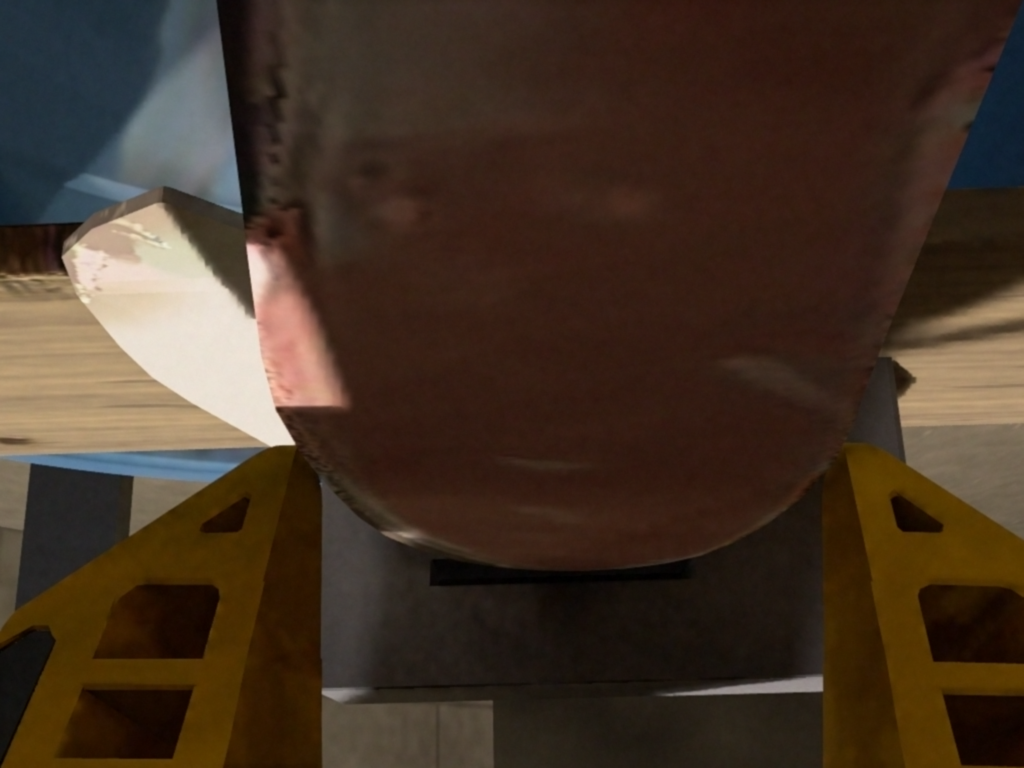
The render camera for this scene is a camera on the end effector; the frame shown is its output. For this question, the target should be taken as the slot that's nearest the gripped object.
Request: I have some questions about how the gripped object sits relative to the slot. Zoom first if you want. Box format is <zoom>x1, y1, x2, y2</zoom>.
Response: <zoom>180, 110, 790, 720</zoom>
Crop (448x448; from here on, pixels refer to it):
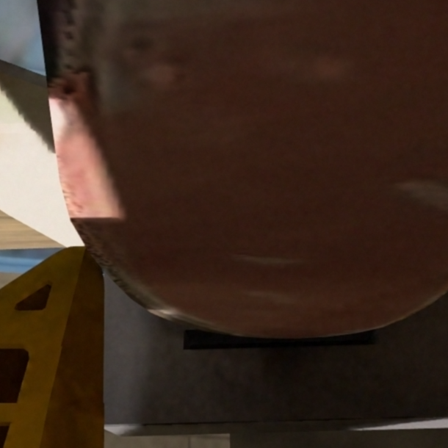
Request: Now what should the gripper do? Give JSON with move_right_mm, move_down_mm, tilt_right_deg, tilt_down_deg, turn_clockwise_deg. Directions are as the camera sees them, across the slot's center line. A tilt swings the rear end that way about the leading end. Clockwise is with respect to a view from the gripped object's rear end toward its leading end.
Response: {"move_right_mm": 0.5, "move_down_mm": 0.6, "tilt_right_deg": 0, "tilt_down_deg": -2, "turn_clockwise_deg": -2}
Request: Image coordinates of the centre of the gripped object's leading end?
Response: [279, 332]
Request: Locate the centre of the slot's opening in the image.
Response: [281, 337]
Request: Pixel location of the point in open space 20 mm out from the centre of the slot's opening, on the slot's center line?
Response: [283, 321]
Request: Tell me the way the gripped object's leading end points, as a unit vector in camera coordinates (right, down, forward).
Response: [0.02, 0.29, 0.96]
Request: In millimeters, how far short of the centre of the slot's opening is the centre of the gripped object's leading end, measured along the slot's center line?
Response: Unclear when looking along the axis: probably 0 to 9 mm. A look from the side would settle it.
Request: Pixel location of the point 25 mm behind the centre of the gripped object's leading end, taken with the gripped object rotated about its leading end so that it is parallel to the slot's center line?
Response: [282, 311]
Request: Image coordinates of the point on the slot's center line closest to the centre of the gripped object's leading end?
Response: [281, 335]
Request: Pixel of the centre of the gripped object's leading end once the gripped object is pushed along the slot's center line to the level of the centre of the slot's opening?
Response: [279, 334]
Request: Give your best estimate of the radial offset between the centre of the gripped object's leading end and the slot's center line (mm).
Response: 0.7
